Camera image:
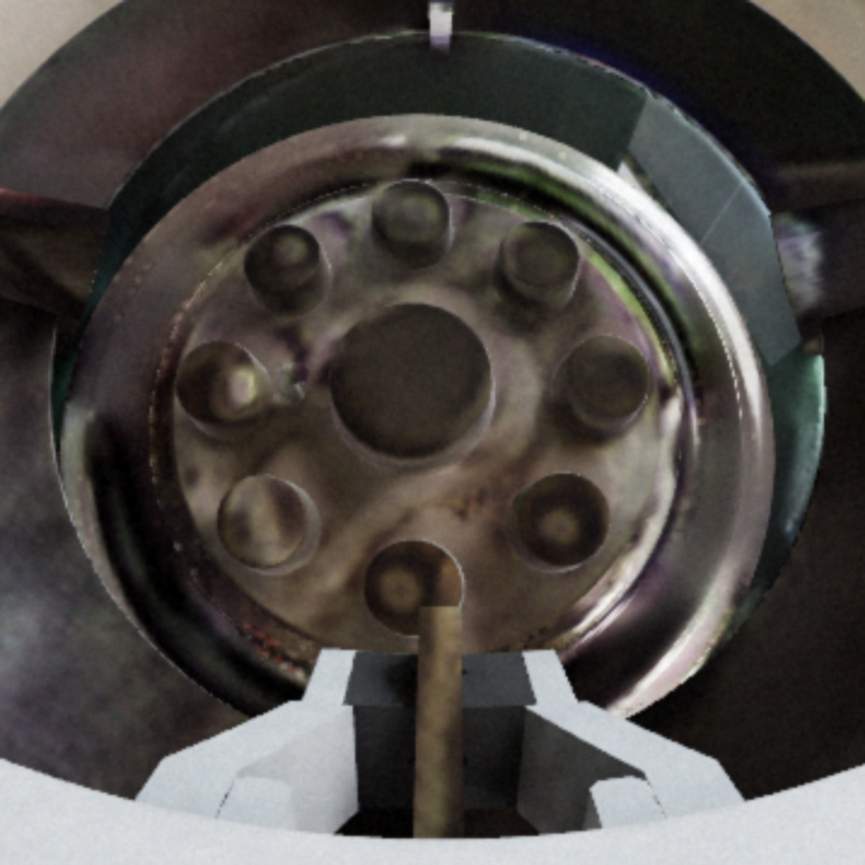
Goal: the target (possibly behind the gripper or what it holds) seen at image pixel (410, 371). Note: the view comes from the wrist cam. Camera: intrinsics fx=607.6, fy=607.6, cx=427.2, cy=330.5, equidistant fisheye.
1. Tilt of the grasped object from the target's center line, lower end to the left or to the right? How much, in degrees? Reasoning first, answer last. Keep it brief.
Lower end at (439, 347)
50 mm back along its center line: (441, 229)
If it were straight, that would be at (444, 227)
The difference has a component of 2.5 px to the left
At about 6.11 px/mm, that's 2.5 / 6.11 = 0.4 mm
Its upper end leans asin(0.4 / 50) = 0° that way
=> 0°
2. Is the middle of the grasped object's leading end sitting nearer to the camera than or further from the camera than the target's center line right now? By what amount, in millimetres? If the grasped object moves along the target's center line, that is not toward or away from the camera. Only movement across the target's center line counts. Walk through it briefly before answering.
Lower end at (439, 347), target at (410, 371)
Gap along the axis ≈ 10.1 mm
Pushed straight on, it lands at (438, 362)
Its miss has a component of 8.6 px further from the camera
Scale that way ≈ 3.71 px/mm
Offset = 8.6 / 3.71 = 2.3 mm
=> further, 2.3 mm
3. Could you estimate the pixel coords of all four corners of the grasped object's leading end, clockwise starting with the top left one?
(30, 341), (439, 36), (845, 347), (434, 840)
